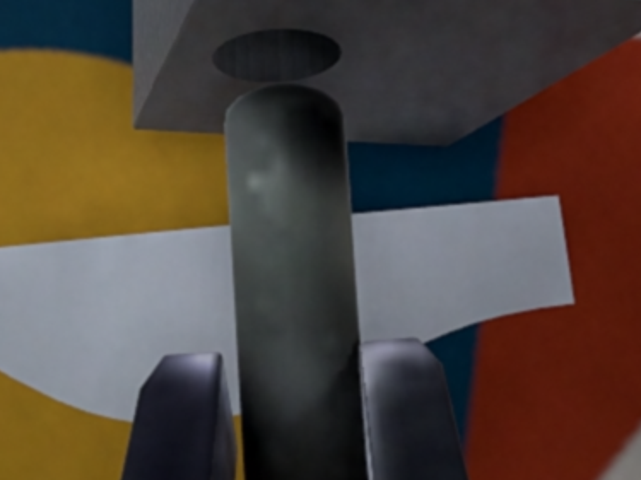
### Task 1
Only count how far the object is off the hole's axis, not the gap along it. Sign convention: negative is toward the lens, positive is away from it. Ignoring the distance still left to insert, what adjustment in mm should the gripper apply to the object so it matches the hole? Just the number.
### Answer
-1.8

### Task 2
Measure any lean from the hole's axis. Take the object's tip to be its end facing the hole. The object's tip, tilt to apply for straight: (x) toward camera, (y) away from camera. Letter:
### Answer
y

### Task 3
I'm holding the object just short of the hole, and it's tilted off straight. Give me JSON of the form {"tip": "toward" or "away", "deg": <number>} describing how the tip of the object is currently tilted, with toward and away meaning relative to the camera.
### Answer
{"tip": "toward", "deg": 11}
